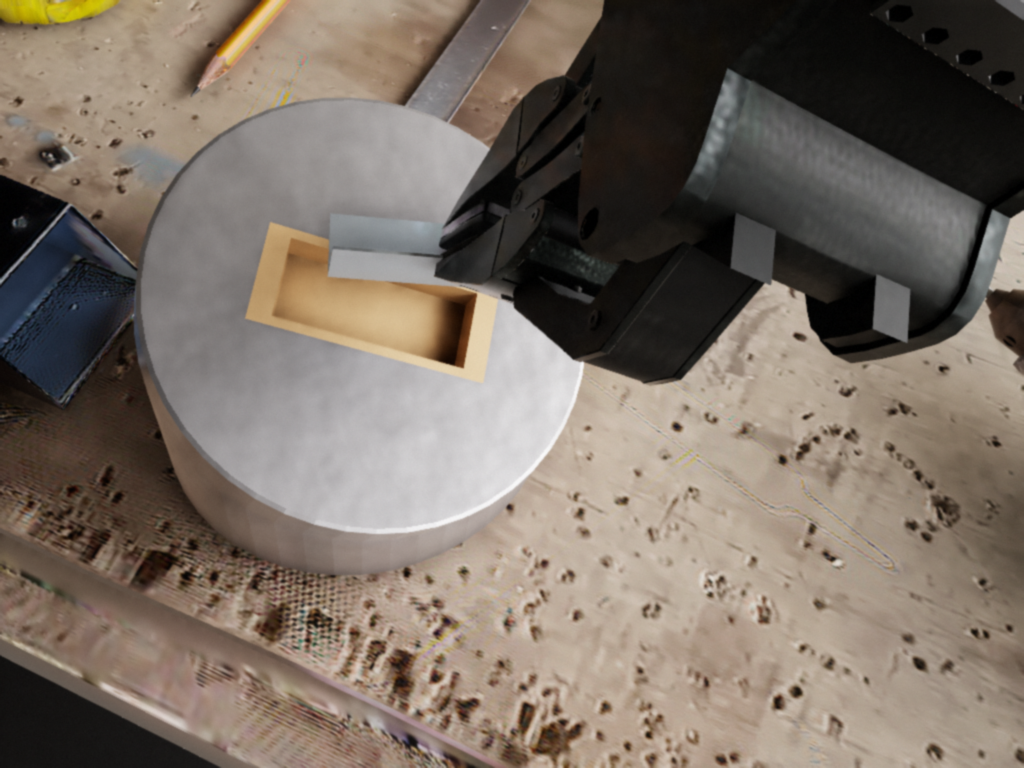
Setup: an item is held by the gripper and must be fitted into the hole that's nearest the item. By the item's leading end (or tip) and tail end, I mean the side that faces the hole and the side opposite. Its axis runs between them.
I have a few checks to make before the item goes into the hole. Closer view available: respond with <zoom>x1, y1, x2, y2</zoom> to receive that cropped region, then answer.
<zoom>160, 80, 590, 510</zoom>
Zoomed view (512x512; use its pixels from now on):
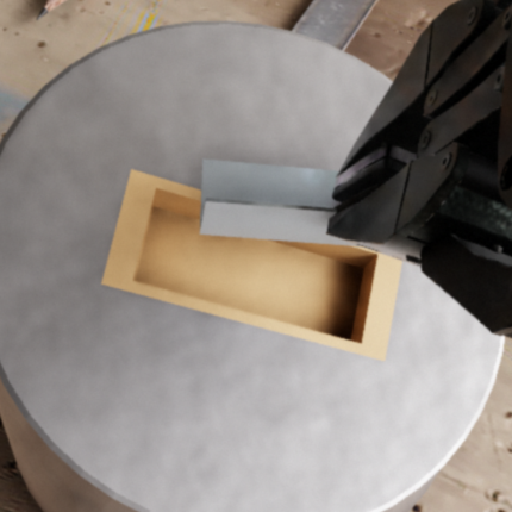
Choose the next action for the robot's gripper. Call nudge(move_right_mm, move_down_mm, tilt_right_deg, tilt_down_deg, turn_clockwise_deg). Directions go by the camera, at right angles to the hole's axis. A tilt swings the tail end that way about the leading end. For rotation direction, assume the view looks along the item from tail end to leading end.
nudge(-7.2, 9.6, 7, 2, 10)
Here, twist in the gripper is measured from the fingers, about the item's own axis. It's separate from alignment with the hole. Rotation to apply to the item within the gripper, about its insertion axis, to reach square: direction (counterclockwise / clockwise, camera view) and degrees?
clockwise, 10°
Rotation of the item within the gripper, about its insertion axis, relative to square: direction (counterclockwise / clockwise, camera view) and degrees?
counterclockwise, 10°
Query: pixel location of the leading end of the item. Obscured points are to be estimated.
(311, 206)
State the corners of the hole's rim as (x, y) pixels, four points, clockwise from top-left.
(156, 187), (377, 254), (361, 343), (132, 280)
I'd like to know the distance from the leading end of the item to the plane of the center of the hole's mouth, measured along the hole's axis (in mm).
15.4 mm
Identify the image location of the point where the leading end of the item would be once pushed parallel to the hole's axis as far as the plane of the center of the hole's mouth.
(292, 230)
